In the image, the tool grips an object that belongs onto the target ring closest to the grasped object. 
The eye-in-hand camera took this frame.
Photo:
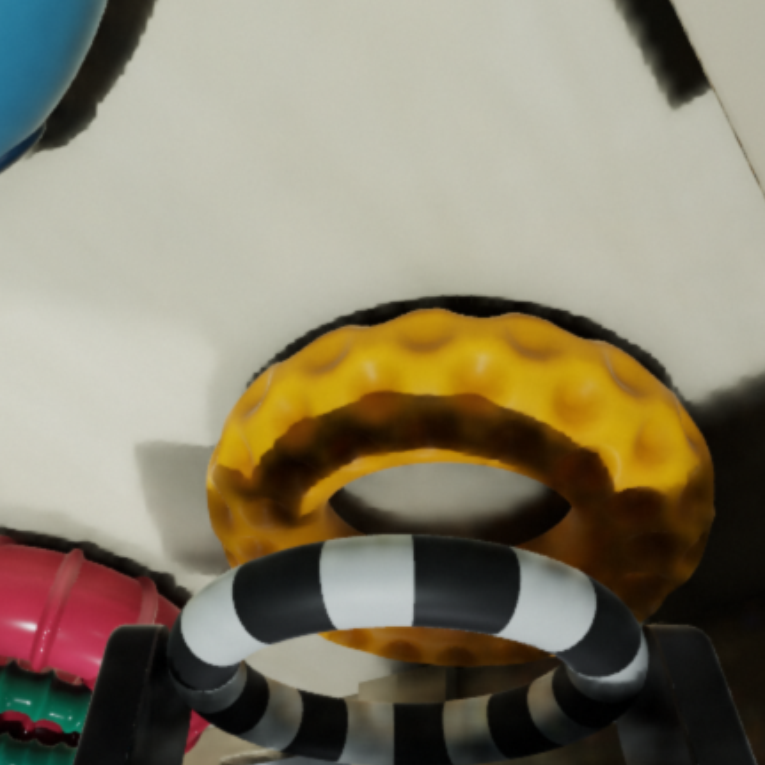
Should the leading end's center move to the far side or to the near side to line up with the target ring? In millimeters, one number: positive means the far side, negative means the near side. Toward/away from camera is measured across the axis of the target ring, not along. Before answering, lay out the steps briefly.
Leading end at (397, 637), target ring at (445, 568)
Gap along the axis ≈ 25.3 mm
Pushed straight on, it lands at (406, 491)
Its miss has a component of 75.0 px to the near side
Scale that way ≈ 3.57 px/mm
Offset = 75.0 / 3.57 = 21.0 mm
=> 21.0
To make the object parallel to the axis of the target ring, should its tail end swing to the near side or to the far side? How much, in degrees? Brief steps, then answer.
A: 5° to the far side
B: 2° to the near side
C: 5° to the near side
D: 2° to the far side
Leading end at (397, 637)
10 mm back along its center line: (400, 711)
If it were straight, that would be at (393, 708)
The difference has a component of 2.7 px to the far side
At about 3.3 px/mm, that's 2.7 / 3.3 = 0.8 mm
Its tail end leans asin(0.8 / 10) = 5° that way, so its leading end points to the near side
=> C
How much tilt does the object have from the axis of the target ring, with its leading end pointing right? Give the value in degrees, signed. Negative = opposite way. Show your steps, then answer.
Leading end at (397, 637)
10 mm back along its center line: (400, 711)
If it were straight, that would be at (393, 708)
The difference has a component of 6.2 px right
At about 7.95 px/mm, that's 6.2 / 7.95 = 0.8 mm
Its tail end leans asin(0.8 / 10) = 5° that way, so its leading end points left
=> -5
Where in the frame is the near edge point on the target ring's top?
(456, 411)
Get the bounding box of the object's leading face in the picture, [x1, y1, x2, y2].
[183, 524, 625, 709]
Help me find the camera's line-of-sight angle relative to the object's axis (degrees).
66
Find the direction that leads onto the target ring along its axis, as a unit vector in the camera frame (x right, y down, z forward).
[0.13, -0.75, 0.65]
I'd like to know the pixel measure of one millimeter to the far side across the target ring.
3.2
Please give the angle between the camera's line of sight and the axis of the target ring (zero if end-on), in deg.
57
